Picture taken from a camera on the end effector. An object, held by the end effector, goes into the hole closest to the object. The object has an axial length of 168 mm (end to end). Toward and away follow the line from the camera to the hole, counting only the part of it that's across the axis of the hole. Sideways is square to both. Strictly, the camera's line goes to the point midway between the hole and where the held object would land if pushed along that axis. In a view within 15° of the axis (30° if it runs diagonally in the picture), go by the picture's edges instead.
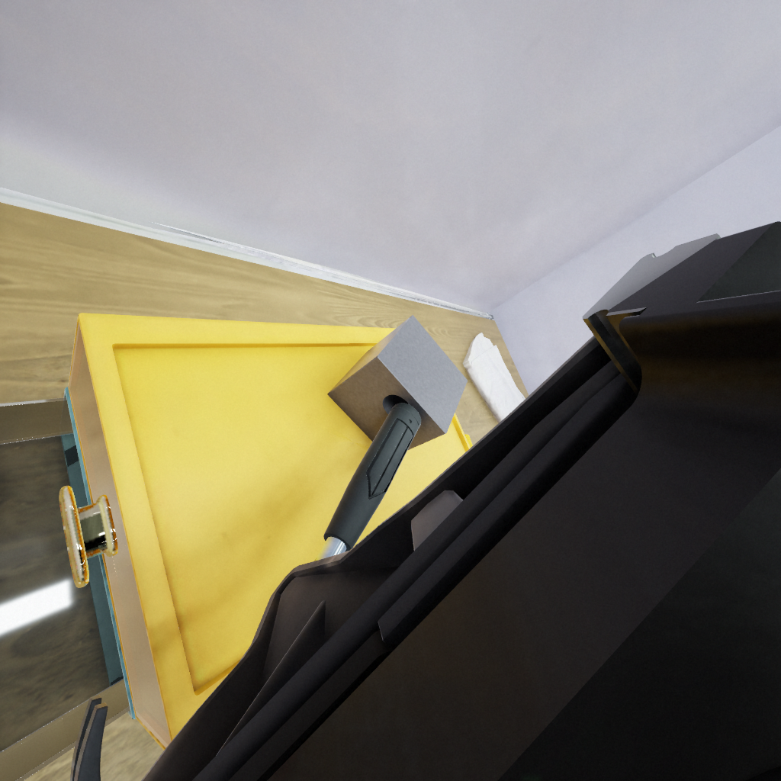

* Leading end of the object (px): (407, 413)
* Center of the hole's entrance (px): (398, 409)
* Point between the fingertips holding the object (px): (328, 571)
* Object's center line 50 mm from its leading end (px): (371, 479)
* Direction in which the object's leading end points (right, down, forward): [0.37, -0.55, 0.75]
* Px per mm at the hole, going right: 1.7
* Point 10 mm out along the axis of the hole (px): (392, 420)
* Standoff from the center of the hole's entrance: 0.08 cm
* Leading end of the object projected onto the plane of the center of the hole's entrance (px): (408, 412)
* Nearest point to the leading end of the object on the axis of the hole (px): (398, 410)

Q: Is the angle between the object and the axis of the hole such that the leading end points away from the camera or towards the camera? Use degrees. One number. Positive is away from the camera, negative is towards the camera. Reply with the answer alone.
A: 0

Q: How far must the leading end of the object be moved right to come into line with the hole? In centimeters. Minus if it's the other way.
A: -0.55
